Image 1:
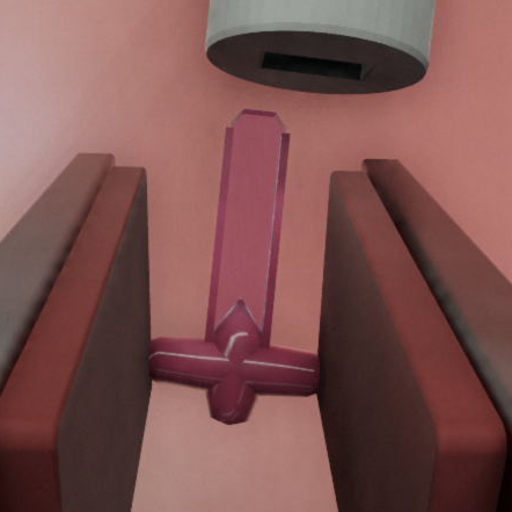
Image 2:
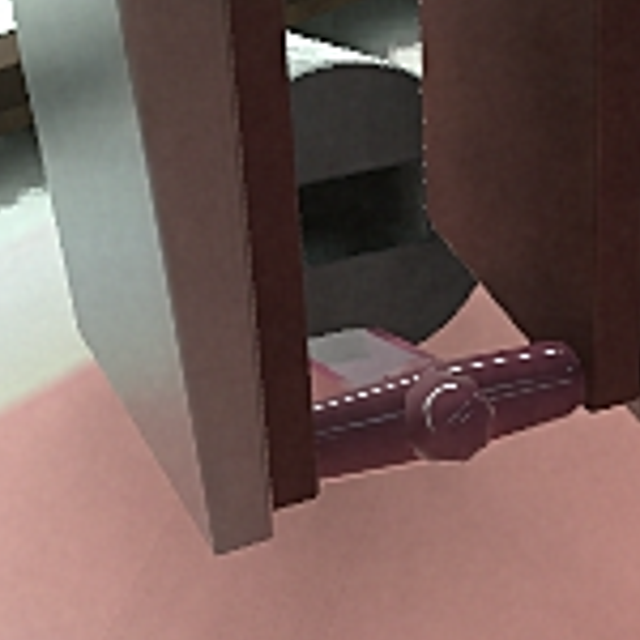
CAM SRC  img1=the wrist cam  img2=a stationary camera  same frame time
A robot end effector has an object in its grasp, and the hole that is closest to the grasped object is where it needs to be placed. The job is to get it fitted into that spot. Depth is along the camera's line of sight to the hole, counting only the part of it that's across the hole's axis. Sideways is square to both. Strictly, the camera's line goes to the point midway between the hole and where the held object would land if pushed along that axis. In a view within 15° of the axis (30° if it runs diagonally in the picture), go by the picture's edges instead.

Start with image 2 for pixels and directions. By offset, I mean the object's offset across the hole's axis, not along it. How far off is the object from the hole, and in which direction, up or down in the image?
8.5 mm down

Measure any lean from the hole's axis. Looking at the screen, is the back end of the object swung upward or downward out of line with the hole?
upward

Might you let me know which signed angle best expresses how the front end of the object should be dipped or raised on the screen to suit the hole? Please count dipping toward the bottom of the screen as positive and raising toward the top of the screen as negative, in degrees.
-2°
